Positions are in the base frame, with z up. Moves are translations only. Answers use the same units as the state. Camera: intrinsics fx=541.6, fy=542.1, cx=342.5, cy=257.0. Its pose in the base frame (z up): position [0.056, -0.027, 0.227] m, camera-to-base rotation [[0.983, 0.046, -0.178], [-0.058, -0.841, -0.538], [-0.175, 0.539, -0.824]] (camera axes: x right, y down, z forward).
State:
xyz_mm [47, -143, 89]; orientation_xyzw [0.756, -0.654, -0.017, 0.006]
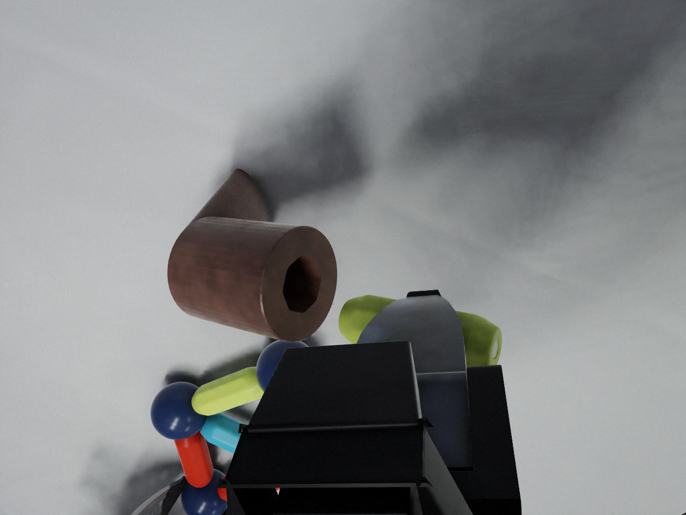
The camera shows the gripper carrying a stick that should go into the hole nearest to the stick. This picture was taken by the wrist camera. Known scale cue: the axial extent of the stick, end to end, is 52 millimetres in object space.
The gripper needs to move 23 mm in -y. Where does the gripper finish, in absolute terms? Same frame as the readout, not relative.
[47, -166, 89]
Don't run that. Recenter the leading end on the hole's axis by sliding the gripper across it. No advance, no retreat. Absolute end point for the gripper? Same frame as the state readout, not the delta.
[46, -133, 87]
